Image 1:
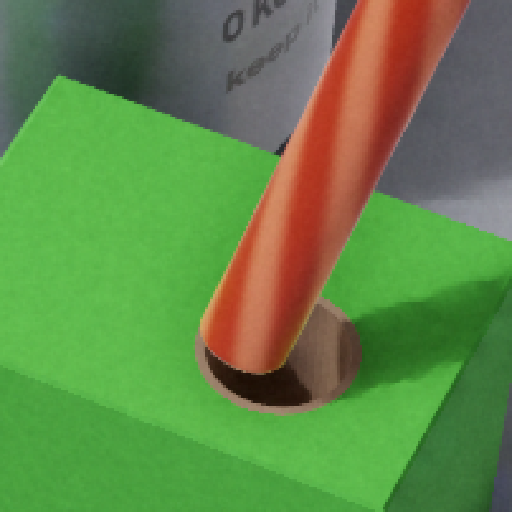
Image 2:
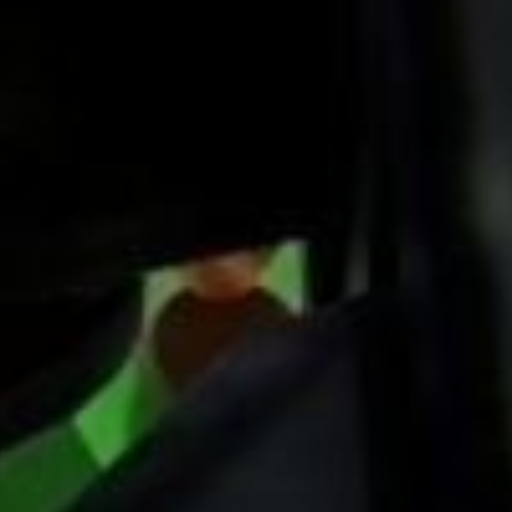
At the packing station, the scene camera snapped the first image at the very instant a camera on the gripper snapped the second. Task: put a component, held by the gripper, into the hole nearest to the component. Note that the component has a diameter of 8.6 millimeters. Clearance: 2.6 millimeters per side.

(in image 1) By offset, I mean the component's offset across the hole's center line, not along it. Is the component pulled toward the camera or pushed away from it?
pulled

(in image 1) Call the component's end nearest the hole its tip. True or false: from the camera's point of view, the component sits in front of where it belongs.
True
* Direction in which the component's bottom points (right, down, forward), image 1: [-0.35, 0.70, 0.62]

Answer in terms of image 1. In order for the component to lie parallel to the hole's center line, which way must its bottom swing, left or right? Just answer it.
Right

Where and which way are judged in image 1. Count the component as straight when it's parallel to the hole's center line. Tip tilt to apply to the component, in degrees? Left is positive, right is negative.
-18.0°
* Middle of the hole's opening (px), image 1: x=278, y=349
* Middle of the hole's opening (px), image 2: x=230, y=346
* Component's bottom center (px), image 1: x=242, y=343
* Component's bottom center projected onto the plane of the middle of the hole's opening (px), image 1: x=238, y=386
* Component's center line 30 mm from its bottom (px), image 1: x=369, y=90
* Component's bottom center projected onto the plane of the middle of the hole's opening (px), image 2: x=209, y=288
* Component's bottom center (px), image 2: x=218, y=250
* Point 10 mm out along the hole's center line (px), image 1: x=284, y=279
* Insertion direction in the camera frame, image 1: [-0.03, 0.60, 0.80]

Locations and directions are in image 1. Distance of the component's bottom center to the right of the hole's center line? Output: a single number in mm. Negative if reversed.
-3

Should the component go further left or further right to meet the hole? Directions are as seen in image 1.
right

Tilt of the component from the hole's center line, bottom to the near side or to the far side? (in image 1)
Near side

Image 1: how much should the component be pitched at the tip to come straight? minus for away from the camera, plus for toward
-12.9°
